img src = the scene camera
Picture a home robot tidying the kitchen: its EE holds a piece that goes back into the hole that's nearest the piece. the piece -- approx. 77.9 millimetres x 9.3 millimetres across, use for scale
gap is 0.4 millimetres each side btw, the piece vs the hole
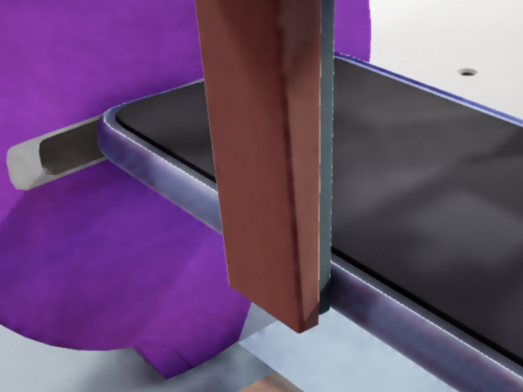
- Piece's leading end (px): (211, 91)
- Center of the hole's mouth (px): (177, 109)
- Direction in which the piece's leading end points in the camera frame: [-0.60, -0.37, 0.71]
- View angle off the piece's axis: 40°

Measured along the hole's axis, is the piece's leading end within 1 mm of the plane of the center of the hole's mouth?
Yes
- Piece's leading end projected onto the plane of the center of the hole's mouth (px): (211, 90)
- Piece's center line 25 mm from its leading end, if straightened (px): (273, 120)

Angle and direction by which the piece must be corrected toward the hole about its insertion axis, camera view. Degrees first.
3° counterclockwise

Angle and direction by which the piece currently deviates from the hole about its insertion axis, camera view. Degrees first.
3° clockwise

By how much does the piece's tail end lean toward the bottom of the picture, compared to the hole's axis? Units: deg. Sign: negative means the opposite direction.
0

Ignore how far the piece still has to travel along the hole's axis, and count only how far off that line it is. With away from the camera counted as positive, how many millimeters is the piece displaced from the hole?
7.2 mm

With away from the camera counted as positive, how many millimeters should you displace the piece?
-7.2 mm

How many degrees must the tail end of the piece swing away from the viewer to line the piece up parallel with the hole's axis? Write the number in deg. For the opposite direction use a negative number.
1
